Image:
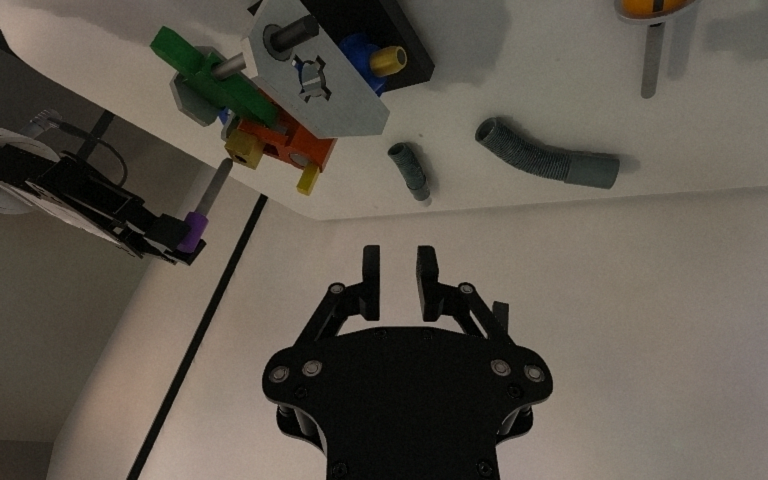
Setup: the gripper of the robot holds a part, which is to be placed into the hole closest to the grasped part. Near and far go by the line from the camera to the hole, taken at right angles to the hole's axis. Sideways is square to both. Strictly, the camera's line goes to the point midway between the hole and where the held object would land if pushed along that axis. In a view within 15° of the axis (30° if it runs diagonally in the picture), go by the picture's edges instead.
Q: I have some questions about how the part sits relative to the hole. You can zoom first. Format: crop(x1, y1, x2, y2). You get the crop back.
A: crop(180, 120, 280, 220)
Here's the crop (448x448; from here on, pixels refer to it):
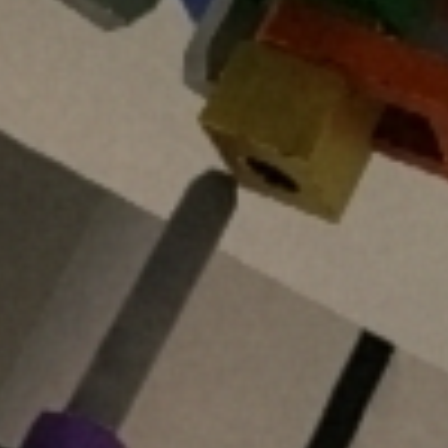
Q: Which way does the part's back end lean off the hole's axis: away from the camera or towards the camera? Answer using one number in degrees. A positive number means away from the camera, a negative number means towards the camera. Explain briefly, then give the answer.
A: If it were straight, the part would be seen about 73° from end-on
It's seen about 57° from end-on
Its back end leans 73 - 57 = 16° towards the camera, so its leading end points away from the camera
Final answer: -16
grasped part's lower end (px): (222, 177)
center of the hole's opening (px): (269, 174)
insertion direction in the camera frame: [0.32, -0.91, 0.26]
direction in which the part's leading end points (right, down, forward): [0.18, -0.85, 0.49]
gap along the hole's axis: 2.1 mm
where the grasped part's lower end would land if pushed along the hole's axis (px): (228, 167)
